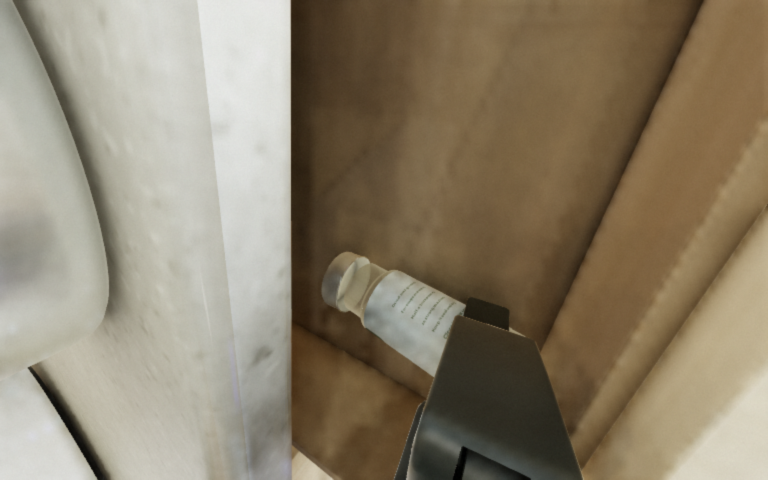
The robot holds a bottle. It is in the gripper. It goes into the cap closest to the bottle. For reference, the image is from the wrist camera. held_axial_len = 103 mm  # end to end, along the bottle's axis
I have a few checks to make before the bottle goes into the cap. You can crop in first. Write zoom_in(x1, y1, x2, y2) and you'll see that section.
zoom_in(270, 200, 490, 420)
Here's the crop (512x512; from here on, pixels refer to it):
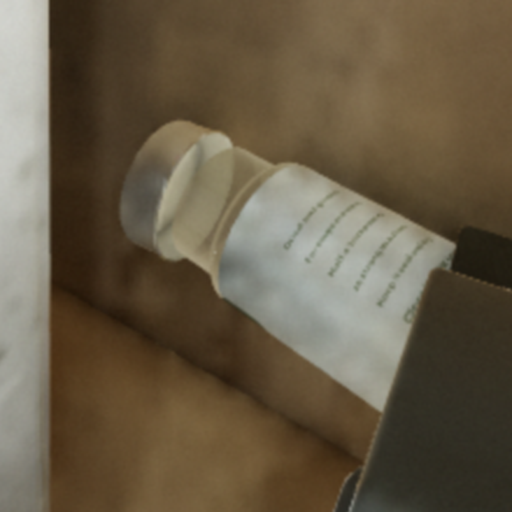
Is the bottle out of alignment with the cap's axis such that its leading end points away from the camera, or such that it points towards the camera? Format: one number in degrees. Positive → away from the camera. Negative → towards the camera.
7
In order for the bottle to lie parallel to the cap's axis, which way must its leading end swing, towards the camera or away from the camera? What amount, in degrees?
7° towards
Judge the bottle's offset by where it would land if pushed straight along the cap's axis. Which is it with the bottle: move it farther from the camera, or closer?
Move it closer to the camera, 5.3 mm.
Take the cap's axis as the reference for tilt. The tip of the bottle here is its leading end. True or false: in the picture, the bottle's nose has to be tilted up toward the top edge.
False
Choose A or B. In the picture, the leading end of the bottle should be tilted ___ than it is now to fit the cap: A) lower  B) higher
A
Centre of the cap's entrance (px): [197, 196]
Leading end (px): [216, 202]
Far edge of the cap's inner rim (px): [222, 206]
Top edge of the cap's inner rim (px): [224, 134]
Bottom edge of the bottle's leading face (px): [186, 256]
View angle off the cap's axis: 63°
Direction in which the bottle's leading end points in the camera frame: [-0.77, -0.35, 0.53]
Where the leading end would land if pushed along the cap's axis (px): [205, 197]
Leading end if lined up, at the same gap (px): [208, 200]
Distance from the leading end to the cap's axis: 5.3 mm
